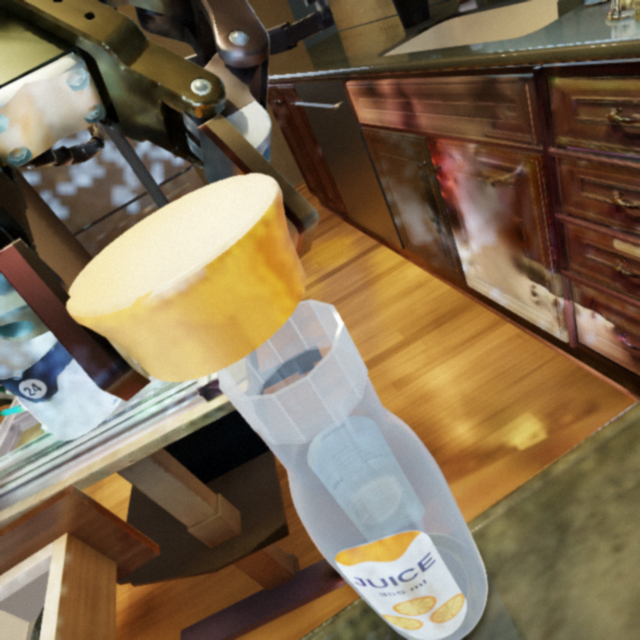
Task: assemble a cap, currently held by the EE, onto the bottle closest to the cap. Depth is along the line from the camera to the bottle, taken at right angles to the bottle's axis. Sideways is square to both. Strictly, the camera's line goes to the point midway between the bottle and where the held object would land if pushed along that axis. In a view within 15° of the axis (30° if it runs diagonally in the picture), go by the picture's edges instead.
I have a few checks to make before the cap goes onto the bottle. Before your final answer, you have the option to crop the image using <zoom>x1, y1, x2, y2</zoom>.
<zoom>60, 210, 410, 560</zoom>
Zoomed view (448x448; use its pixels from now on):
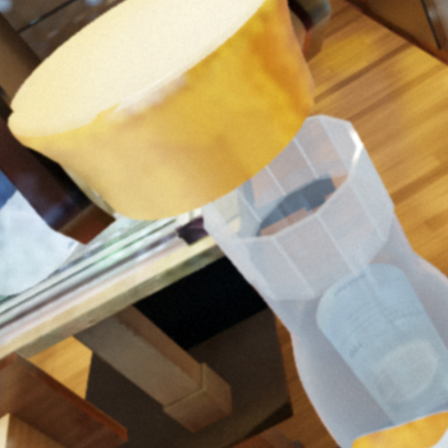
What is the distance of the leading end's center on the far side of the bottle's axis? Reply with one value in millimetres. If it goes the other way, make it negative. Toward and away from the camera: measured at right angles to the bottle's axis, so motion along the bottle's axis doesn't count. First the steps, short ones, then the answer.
Leading end at [210, 132], bottle at [279, 172]
Gap along the axis ≈ 22.1 mm
Pushed straight on, it lands at [264, 207]
Its miss has a component of 20.2 px to the near side
Scale that way ≈ 2.53 px/mm
Offset = 20.2 / 2.53 = 8.0 mm
So: -8.0
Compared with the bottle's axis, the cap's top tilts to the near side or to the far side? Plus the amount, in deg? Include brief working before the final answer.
Leading end at [210, 132]
20 mm back along its center line: [150, 48]
If it were straight, that would be at [150, 48]
The difference has a component of 0.1 px to the near side
At about 1.7 px/mm, that's 0.1 / 1.7 = 0.1 mm
Its top leans asin(0.1 / 20) = 0° that way
So: 0°
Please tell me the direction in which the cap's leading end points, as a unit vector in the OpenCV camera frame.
[0.41, 0.73, 0.55]
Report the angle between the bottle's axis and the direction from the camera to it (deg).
57
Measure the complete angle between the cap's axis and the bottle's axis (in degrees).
0
